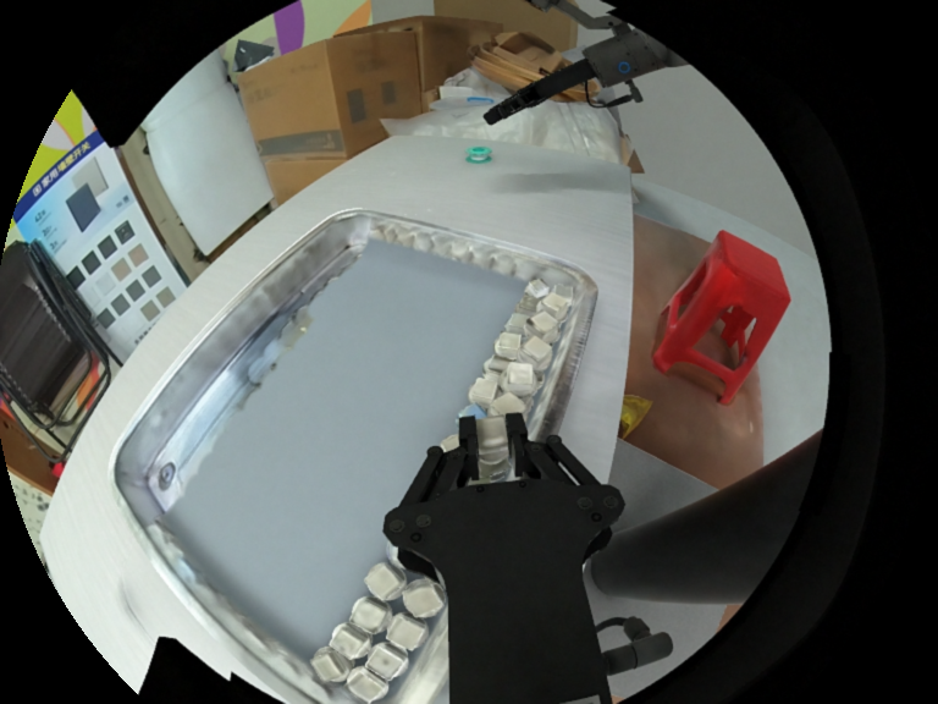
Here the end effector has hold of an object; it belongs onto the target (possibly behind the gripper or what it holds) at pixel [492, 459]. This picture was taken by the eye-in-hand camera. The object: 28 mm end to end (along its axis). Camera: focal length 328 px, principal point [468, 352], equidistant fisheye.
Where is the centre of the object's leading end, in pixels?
[490, 450]
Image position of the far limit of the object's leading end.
[492, 435]
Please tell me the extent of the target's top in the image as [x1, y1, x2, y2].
[472, 441, 512, 478]
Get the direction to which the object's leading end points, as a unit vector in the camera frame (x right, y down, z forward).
[0.04, 0.62, 0.78]
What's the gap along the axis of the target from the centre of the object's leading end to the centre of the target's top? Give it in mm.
Hard to tell from this far: roughly 11 to 34 mm. A closer look would help.
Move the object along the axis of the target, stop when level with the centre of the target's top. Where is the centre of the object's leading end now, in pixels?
[489, 462]
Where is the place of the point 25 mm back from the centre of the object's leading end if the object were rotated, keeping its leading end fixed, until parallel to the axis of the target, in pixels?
[492, 434]
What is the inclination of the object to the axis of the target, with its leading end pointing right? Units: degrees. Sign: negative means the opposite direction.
1
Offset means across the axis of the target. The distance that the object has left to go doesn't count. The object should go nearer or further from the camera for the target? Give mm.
Further, 2.4 mm.
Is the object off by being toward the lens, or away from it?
Toward the lens, 2.4 mm.
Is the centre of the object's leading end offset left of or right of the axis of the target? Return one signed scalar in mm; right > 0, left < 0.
-1.8
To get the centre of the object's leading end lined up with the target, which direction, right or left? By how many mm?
Right, 1.8 mm
